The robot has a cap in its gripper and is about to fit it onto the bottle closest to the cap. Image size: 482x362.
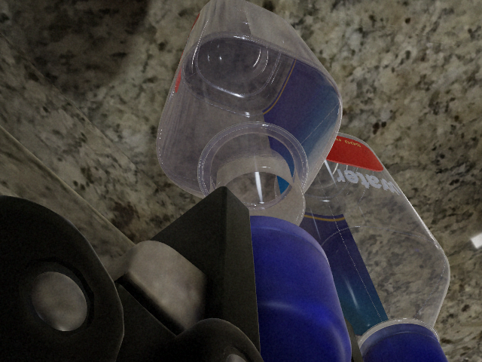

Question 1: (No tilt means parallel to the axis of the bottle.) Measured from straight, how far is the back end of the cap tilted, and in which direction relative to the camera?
3.8°, toward the camera
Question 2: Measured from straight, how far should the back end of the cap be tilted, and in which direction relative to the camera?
3.8°, away from the camera
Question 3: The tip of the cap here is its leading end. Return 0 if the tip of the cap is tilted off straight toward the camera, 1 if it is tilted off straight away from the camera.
1
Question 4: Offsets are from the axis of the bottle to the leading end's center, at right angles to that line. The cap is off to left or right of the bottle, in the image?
Left
